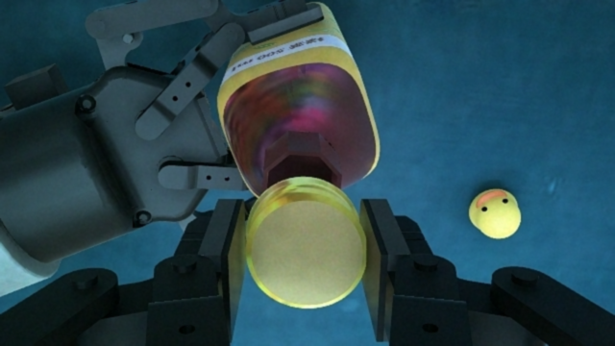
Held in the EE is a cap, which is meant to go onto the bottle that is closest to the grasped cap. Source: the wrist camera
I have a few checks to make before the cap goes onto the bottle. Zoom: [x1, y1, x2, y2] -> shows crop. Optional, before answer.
[220, 130, 430, 340]
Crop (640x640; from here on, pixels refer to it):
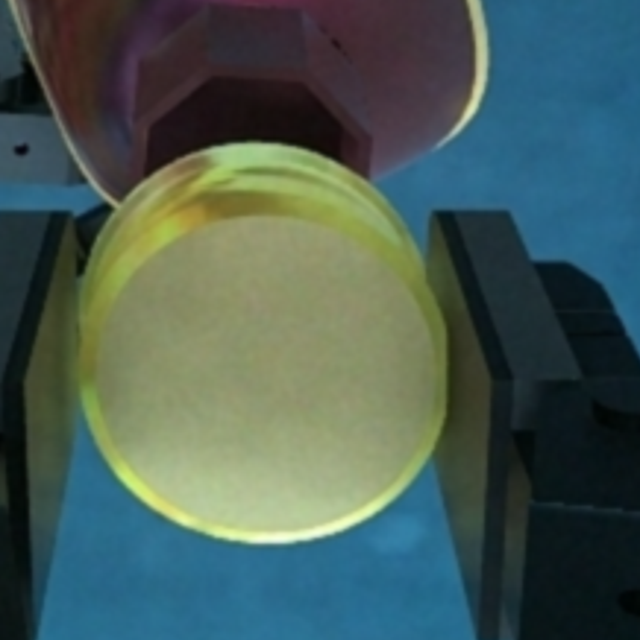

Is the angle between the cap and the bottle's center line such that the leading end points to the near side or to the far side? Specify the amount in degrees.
15° to the far side

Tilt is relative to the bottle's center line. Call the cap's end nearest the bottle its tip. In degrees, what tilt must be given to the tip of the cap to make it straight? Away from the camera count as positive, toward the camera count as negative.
-15°

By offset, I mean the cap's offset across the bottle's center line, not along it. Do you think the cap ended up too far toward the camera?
No

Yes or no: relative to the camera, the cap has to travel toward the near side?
Yes

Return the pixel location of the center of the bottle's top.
(248, 176)

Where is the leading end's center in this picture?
(254, 309)

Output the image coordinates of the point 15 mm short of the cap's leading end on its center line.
(258, 351)

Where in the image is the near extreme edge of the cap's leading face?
(246, 139)

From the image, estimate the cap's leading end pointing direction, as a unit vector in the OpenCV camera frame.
[-0.03, -0.15, 0.99]

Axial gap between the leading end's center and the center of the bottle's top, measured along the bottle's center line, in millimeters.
25 mm

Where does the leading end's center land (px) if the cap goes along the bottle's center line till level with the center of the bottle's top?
(249, 196)

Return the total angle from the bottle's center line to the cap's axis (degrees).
15
